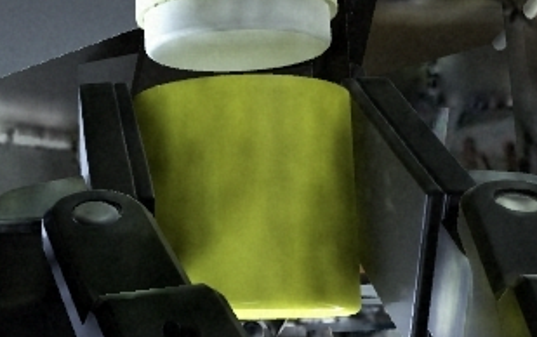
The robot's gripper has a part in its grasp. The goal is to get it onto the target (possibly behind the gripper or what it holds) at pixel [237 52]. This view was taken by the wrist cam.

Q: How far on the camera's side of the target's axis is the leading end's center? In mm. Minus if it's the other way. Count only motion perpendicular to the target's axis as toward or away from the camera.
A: -7.9

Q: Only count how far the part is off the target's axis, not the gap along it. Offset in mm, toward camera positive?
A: -7.9 mm

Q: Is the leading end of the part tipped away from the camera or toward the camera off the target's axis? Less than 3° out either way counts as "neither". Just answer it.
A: neither
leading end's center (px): (238, 99)
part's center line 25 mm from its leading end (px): (246, 279)
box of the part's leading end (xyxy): [131, 73, 348, 121]
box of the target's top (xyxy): [146, 28, 331, 73]
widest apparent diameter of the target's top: 185 px
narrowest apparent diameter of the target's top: 44 px
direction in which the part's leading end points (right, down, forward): [0.00, -0.97, 0.24]

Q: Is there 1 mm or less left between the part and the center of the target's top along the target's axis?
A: no
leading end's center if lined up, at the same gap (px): (238, 87)
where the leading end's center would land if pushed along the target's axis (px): (237, 66)
